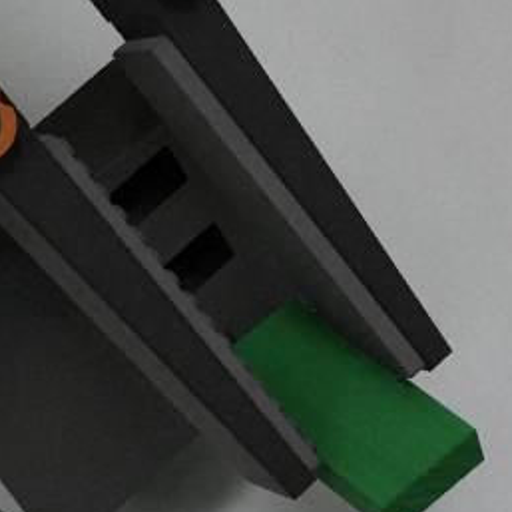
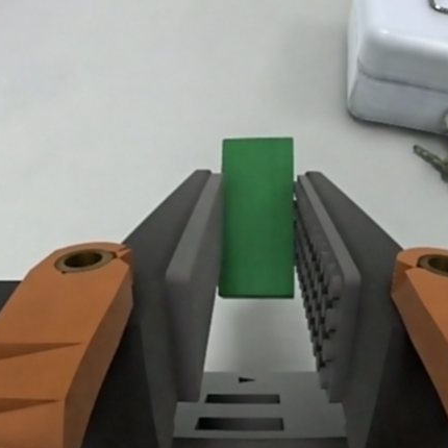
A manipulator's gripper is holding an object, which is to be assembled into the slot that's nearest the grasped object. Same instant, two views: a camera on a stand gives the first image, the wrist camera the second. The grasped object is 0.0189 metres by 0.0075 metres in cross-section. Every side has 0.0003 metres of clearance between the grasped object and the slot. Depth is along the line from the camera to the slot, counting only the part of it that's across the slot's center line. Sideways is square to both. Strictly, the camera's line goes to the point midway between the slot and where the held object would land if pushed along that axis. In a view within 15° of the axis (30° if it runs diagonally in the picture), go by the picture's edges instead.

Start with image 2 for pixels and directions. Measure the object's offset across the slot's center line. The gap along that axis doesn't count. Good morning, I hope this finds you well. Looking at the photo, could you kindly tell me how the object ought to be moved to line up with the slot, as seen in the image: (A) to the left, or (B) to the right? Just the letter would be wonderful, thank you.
A
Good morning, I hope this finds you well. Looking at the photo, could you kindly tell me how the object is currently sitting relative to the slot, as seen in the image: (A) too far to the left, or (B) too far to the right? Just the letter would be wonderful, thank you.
B
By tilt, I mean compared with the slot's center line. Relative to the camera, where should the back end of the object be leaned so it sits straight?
Toward the camera
